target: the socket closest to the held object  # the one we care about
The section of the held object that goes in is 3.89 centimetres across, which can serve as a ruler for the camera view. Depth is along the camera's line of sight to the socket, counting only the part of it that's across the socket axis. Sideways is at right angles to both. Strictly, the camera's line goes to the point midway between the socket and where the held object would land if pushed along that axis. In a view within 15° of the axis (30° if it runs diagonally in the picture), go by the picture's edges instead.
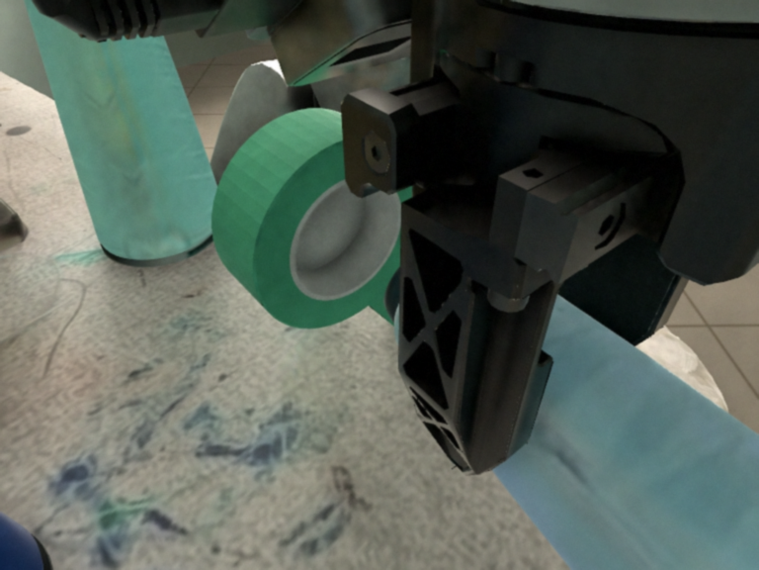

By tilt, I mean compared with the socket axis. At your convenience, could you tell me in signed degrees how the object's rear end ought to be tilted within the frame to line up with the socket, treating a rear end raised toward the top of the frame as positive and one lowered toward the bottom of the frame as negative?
+6.8°
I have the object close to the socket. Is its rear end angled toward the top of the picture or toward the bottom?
Bottom
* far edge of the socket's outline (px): [381, 263]
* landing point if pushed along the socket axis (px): [369, 239]
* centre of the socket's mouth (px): [349, 240]
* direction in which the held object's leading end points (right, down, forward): [-0.61, -0.62, 0.49]
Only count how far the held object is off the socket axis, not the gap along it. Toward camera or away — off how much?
7.2 mm away from the camera.
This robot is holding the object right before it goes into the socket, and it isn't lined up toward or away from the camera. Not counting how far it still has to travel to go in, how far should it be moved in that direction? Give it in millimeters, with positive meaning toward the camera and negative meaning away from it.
+7.2 mm
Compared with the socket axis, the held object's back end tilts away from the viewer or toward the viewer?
away
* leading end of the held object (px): [419, 275]
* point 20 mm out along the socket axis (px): [391, 272]
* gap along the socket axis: 23.8 mm
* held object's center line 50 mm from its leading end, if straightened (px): [564, 379]
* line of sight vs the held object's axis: 63.2°
